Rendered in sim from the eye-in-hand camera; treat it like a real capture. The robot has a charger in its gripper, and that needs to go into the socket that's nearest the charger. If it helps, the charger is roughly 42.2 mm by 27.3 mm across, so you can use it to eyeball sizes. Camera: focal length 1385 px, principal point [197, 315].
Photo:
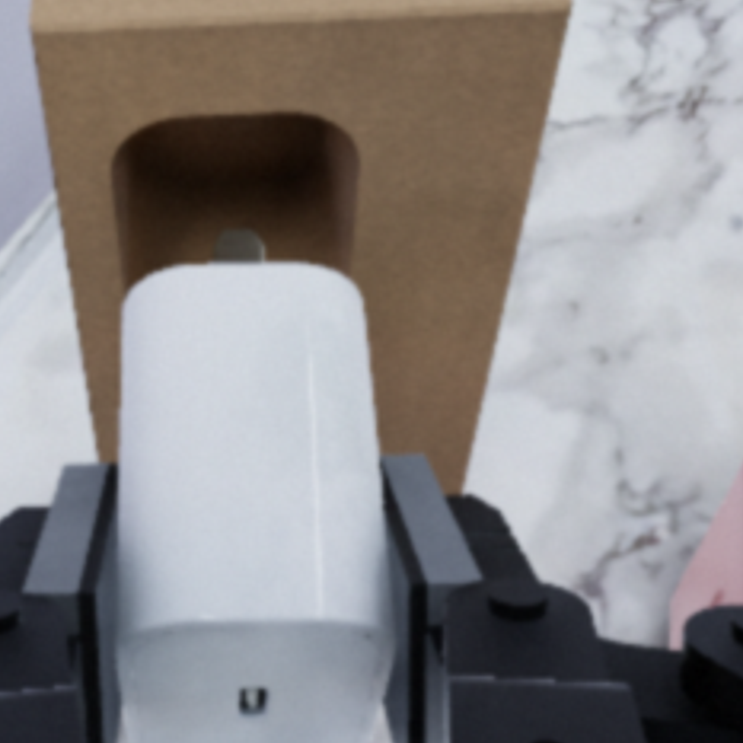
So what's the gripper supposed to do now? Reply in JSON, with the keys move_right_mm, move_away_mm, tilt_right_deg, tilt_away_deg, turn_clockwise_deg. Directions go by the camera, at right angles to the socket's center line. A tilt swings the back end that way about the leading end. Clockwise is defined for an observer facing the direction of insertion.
{"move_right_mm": 0.1, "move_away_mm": 3.1, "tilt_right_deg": 1, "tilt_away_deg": -3, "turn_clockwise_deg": -1}
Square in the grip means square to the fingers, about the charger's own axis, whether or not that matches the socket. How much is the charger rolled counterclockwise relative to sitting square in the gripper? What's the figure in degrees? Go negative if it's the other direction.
-1.4
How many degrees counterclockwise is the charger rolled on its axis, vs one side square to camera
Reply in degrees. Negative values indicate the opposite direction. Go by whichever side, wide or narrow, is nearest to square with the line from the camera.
-2.3
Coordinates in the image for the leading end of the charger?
[236, 263]
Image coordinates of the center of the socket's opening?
[236, 243]
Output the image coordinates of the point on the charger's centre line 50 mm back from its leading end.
[250, 632]
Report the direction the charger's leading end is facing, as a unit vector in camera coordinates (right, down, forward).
[-0.01, -0.81, 0.58]
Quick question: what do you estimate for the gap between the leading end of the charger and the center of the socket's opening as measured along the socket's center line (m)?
0.0062 m
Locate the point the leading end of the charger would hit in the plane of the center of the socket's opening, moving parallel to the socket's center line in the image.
[234, 227]
